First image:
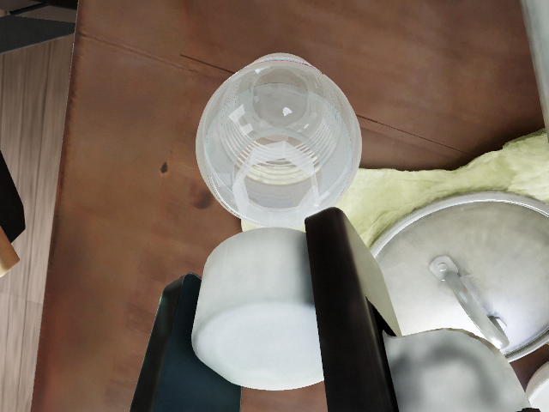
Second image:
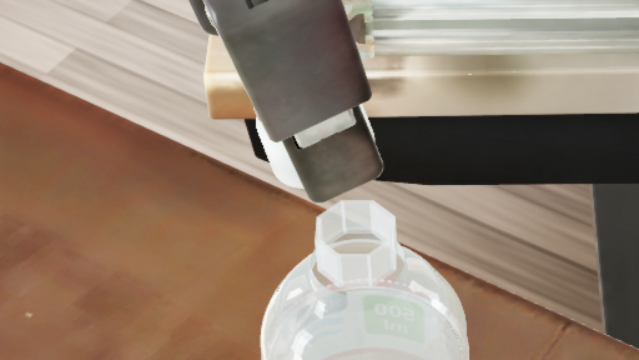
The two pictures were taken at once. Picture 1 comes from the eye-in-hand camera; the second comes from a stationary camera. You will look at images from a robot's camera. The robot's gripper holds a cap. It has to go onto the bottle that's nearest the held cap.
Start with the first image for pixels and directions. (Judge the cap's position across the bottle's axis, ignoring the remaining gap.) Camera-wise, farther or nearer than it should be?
Farther
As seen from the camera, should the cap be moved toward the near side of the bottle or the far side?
near
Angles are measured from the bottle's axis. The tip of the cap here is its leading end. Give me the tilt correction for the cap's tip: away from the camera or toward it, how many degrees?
Away from the camera, 13°
